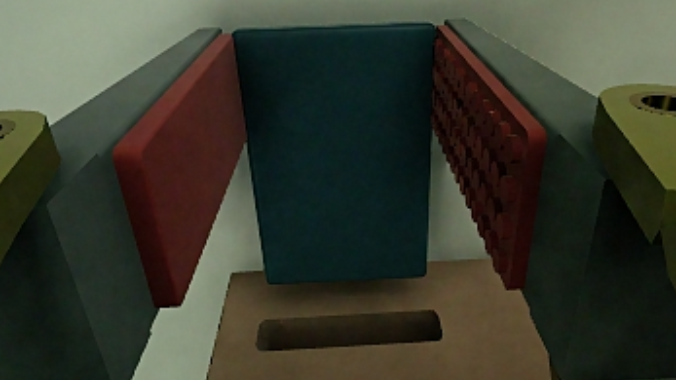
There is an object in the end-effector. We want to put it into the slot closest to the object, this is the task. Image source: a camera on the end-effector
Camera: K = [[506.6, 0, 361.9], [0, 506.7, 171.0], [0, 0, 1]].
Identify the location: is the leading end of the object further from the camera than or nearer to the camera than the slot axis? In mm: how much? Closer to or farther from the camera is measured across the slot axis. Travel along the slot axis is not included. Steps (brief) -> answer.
Leading end at (346, 277), slot at (349, 330)
Gap along the axis ≈ 7.6 mm
Pushed straight in, it lands at (348, 298)
Its miss has a component of 31.4 px further from the camera
Scale that way ≈ 3.07 px/mm
Offset = 31.4 / 3.07 = 10.2 mm
Final answer: 10.2 mm further
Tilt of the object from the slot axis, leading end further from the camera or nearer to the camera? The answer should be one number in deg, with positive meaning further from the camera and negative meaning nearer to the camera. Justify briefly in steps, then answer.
If it were straight, the object would be seen about 46° from end-on
It's seen about 51° from end-on
Its back end leans 51 - 46 = 5° further from the camera, so its leading end points nearer to the camera
Final answer: -5
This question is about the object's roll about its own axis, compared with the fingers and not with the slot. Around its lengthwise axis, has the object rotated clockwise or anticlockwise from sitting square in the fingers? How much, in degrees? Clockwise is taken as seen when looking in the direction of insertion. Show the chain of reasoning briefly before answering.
Across its leading end, its midline runs from (267, 281) to (426, 273)
Square in the fingers, that would run from (266, 281) to (426, 273)
So it's rolled about 0°
Final answer: 0°
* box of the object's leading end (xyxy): [265, 267, 427, 287]
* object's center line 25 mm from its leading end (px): (342, 190)
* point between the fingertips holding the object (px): (336, 81)
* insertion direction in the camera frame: [0.03, 0.84, 0.54]
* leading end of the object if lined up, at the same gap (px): (348, 308)
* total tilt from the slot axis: 5°
